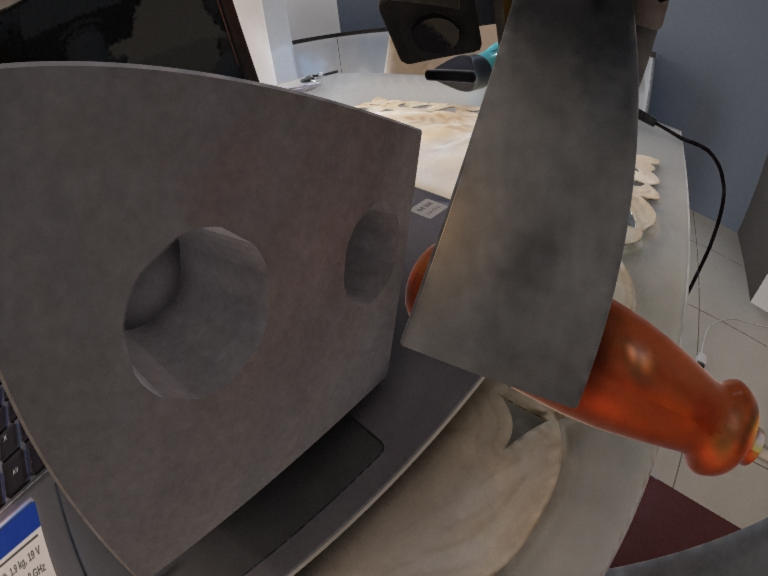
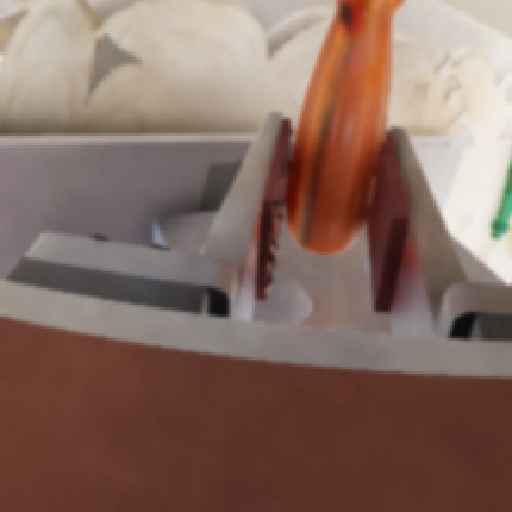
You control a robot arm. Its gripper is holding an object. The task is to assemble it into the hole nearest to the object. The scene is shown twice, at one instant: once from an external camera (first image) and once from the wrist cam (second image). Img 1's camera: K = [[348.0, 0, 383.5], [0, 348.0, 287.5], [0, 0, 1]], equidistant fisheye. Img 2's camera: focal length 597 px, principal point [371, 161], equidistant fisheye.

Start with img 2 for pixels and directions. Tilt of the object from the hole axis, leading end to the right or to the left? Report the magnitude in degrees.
0 degrees
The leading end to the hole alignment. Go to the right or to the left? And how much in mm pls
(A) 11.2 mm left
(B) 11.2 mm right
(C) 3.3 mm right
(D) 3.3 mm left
A
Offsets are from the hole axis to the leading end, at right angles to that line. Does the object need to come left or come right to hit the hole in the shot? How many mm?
Left, 11.2 mm
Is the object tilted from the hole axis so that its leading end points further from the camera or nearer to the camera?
nearer
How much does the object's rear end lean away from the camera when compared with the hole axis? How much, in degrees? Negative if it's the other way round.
+9
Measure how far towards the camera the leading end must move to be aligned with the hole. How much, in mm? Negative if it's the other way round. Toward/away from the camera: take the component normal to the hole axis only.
+3.7
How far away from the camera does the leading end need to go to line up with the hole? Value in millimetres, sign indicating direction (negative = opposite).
-3.7
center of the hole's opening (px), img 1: [374, 255]
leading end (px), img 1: [418, 273]
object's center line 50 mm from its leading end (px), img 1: [676, 404]
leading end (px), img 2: [318, 248]
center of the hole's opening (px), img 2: [263, 300]
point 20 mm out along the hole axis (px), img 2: [272, 232]
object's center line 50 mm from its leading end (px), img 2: [359, 38]
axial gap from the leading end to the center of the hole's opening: 15.3 mm
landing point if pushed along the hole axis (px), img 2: [309, 298]
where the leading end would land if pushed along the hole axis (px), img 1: [346, 253]
